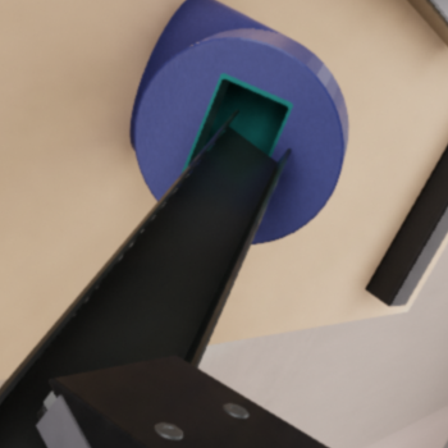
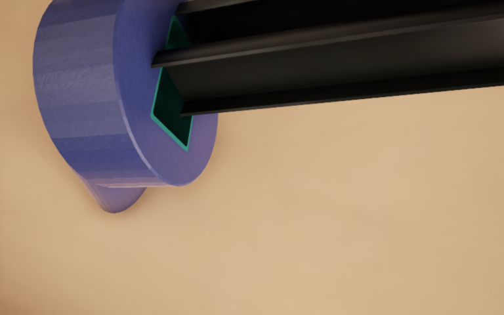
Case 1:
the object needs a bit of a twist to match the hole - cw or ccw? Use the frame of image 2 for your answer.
ccw
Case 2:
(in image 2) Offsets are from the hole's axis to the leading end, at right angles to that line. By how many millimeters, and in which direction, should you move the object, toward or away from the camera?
3 mm toward the camera
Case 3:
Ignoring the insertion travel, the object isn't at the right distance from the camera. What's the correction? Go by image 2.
Bring it closer to the camera.
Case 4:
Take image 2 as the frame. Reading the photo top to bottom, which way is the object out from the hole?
Toward the top
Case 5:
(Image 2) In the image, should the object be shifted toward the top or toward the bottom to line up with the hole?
Toward the bottom
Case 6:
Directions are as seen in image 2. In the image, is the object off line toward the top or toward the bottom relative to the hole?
Toward the top
